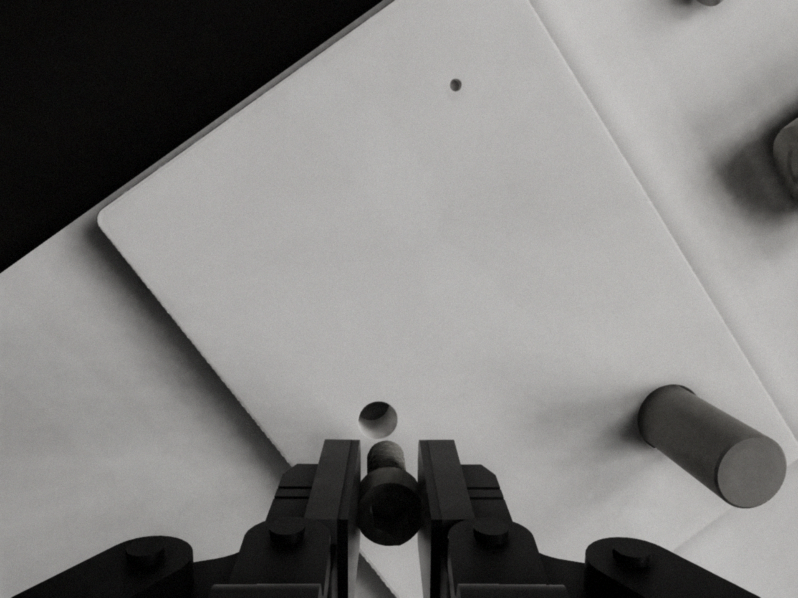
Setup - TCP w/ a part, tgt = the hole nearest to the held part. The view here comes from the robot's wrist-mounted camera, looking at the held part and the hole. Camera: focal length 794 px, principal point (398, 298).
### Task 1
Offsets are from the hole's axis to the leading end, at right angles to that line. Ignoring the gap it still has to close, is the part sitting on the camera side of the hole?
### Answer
No
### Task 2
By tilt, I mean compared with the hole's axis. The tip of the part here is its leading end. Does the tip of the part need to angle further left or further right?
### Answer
Further left
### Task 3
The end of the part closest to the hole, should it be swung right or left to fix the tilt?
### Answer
It should be swung left.
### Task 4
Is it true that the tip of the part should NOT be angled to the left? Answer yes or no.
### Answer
no
